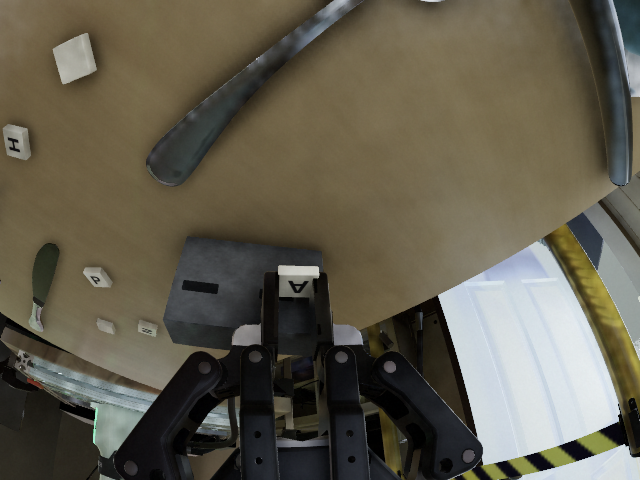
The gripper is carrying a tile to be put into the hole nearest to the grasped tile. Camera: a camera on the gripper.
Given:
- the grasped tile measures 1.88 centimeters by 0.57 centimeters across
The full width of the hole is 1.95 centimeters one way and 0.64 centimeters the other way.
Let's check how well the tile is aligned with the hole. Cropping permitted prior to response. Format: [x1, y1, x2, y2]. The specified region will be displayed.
[250, 250, 360, 360]
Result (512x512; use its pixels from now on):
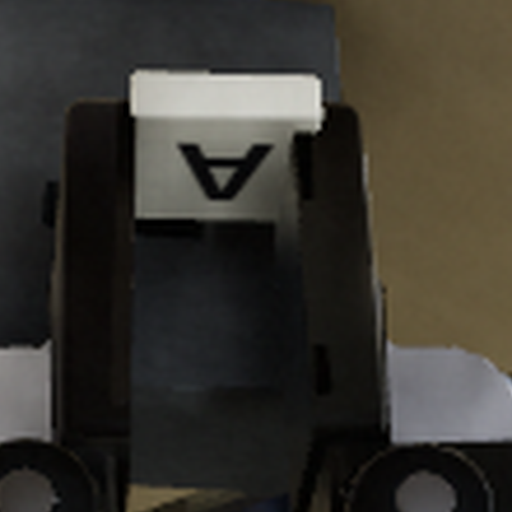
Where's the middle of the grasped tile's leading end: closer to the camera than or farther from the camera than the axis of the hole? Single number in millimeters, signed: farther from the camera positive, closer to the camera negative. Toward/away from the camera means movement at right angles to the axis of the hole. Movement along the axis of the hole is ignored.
-0.7
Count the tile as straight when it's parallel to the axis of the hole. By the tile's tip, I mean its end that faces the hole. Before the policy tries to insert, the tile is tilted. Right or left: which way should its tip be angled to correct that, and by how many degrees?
Left, 6 degrees
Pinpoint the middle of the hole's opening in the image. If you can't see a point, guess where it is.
(129, 210)
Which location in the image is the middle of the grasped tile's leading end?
(217, 200)
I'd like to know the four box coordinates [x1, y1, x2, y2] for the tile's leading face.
[129, 177, 304, 224]
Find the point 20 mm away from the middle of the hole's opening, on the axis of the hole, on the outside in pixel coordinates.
(151, 102)
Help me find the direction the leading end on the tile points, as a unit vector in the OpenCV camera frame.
[-0.11, 0.70, 0.71]
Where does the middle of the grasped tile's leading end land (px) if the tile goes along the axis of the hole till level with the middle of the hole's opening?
(207, 235)
